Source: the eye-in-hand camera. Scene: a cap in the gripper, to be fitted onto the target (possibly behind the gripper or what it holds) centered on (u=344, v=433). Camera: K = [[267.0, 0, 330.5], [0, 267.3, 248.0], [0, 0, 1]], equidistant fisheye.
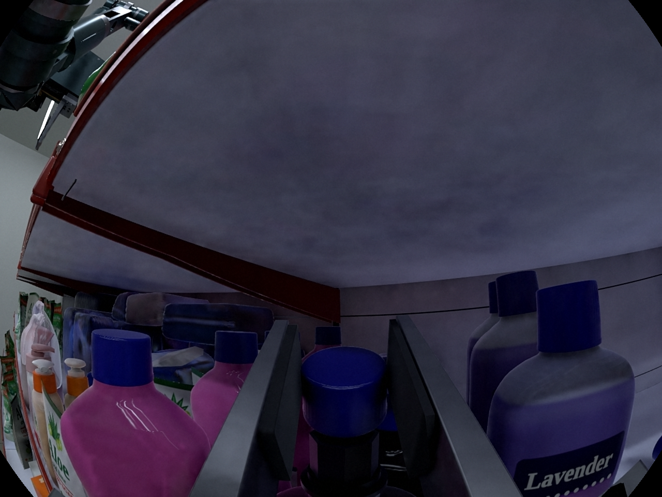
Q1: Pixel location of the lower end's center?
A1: (345, 409)

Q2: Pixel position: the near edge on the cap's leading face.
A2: (345, 438)

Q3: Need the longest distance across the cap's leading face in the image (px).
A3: 84 px

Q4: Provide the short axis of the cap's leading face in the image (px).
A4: 51 px

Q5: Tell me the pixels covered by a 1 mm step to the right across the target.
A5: 3.0

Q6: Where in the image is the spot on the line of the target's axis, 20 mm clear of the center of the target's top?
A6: (344, 378)

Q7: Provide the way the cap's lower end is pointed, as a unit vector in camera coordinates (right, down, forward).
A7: [0.04, 0.99, 0.10]

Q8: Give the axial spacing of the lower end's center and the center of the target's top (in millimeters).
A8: 7.6 mm

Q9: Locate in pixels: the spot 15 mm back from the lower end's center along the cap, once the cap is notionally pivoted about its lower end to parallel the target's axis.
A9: (344, 368)

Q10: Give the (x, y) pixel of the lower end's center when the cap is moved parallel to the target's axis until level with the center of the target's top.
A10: (345, 428)

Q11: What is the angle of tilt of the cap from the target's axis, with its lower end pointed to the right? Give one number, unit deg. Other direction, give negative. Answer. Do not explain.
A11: 1

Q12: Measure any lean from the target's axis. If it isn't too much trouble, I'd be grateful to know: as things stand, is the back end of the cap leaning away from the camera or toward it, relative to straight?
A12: Toward

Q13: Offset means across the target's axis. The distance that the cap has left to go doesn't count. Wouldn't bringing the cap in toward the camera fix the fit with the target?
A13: Yes
